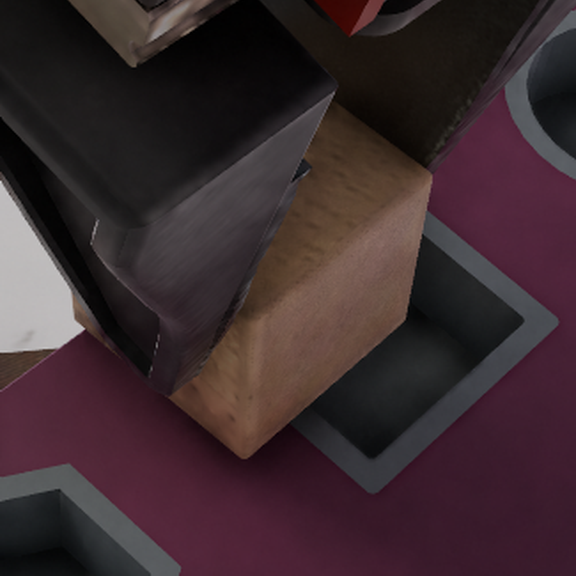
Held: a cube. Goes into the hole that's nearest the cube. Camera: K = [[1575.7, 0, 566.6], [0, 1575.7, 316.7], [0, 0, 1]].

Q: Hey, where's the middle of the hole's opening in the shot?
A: (366, 314)

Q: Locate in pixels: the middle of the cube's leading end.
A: (243, 320)

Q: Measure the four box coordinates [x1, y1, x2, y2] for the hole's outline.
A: [196, 182, 526, 461]

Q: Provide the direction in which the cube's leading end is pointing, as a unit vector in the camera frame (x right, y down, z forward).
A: [-0.19, 0.57, 0.80]

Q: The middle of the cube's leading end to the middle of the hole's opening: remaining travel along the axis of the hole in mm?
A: 1.6 mm

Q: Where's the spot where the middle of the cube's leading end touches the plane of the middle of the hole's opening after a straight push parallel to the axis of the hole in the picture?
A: (242, 327)

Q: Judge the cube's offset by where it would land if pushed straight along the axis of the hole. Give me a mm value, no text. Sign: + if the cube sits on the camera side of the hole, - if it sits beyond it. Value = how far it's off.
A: 5.5

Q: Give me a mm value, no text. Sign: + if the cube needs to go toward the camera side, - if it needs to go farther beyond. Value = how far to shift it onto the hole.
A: -5.5

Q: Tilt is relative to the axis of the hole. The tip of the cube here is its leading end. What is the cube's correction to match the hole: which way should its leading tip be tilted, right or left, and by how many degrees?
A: Left, 2.7 degrees

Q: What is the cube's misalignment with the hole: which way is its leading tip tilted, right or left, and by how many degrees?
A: Right, 2.7 degrees

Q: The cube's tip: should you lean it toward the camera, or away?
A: away

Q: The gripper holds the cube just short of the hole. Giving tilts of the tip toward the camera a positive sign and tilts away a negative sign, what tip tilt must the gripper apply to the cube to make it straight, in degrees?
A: -1.8°

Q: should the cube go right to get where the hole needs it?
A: yes

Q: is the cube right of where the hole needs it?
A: no

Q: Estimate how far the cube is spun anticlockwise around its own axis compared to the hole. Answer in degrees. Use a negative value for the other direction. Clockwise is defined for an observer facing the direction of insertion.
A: 0.7

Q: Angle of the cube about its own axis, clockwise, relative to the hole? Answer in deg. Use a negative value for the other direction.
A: -0.7

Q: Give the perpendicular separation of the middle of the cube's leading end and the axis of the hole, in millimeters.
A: 16.5
